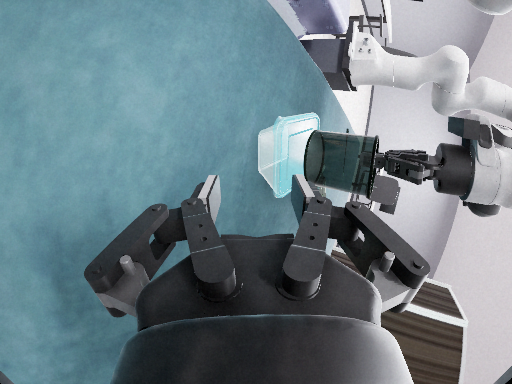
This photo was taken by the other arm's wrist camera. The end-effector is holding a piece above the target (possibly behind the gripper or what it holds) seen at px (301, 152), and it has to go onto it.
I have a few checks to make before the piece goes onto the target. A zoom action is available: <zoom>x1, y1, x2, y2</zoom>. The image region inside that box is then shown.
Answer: <zoom>280, 100, 410, 230</zoom>
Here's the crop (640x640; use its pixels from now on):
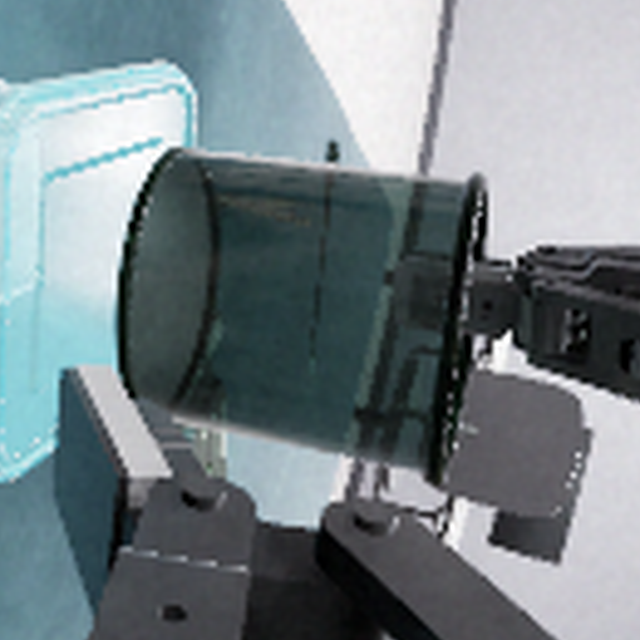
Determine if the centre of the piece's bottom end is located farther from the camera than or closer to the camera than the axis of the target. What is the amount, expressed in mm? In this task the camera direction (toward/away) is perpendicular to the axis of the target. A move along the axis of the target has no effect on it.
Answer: Can't tell exactly from this view: somewhere between 4.0 mm closer and 13.0 mm farther. A closer look or another angle would help.
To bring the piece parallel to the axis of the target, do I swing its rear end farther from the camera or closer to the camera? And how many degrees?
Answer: Closer, 1°
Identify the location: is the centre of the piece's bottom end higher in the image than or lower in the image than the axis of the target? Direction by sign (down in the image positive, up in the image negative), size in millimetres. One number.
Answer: +4.4
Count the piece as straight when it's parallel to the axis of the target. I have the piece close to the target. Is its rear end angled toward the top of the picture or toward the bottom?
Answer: Top
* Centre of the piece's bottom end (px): x=166, y=284
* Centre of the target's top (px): x=107, y=257
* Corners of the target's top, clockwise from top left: x=42, y=177, x=168, y=137, x=155, y=318, x=33, y=400
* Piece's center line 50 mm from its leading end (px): x=324, y=307
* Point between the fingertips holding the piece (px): x=420, y=290
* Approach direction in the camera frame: [-0.80, -0.26, 0.54]
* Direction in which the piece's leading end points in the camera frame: [-0.82, -0.19, 0.53]
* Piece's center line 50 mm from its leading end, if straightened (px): x=321, y=318
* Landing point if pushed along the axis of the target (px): x=103, y=270
